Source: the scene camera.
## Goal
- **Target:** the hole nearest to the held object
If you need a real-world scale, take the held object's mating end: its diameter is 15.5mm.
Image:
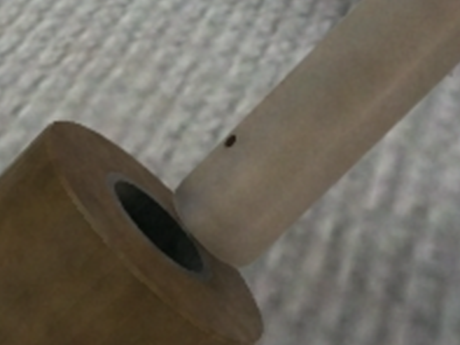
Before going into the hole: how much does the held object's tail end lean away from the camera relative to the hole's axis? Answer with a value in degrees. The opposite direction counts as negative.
0
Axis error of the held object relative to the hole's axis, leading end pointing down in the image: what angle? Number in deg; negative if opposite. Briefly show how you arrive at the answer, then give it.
Leading end at [204, 235]
30 mm back along its center line: [352, 87]
If it were straight, that would be at [354, 89]
The difference has a component of 2.4 px up in the image
At about 7.22 px/mm, that's 2.4 / 7.22 = 0.3 mm
Its tail end leans asin(0.3 / 30) = 1° that way, so its leading end points down in the image
Final answer: 1
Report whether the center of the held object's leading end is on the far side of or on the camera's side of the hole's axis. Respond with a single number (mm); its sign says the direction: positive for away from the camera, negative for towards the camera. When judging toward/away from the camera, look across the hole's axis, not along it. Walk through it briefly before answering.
Leading end at [204, 235], hole at [159, 225]
Gap along the axis ≈ 2.2 mm
Pushed straight in, it lands at [193, 245]
Its miss has a component of 11.2 px away from the camera
Scale that way ≈ 1.8 px/mm
Offset = 11.2 / 1.8 = 6.2 mm
Final answer: 6.2
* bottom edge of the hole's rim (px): [202, 270]
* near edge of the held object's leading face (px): [195, 244]
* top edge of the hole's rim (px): [116, 180]
